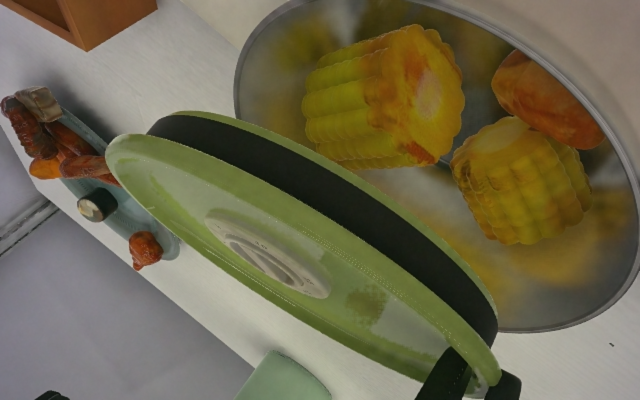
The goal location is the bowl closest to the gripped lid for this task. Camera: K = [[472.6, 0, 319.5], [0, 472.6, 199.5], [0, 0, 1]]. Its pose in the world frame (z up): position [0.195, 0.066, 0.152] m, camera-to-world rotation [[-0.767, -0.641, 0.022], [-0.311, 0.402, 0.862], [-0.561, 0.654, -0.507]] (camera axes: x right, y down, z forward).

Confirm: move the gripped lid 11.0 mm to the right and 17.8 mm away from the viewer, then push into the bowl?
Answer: No. That move goes the wrong way. Swing the gripped lid's tail end 7 deg to the left and 11 deg toward the viewer, pivoting on its leading end. Move the gripped lid 11.0 mm to the right and 17.8 mm toward the viewer. Then push it straight in.

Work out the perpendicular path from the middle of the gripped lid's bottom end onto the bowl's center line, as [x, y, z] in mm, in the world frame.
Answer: [-9.7, -18.5, 0.0]

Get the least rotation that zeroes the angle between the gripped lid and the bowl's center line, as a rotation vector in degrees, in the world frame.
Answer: [11, 7, 0]

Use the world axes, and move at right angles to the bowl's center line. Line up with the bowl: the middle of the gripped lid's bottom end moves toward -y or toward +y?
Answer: -y

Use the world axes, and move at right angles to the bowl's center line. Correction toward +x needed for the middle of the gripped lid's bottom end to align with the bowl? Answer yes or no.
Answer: No

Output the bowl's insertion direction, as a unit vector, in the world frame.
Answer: [0.00, 0.00, -1.00]
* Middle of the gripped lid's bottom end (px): (316,238)
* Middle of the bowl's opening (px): (398,196)
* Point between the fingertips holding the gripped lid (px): (481,385)
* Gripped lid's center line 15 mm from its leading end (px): (289,282)
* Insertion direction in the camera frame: [0.56, -0.65, 0.51]
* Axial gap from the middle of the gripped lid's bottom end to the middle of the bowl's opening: 17.0 mm
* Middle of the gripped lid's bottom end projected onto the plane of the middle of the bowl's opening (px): (347,200)
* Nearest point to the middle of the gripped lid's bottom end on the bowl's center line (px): (366,239)
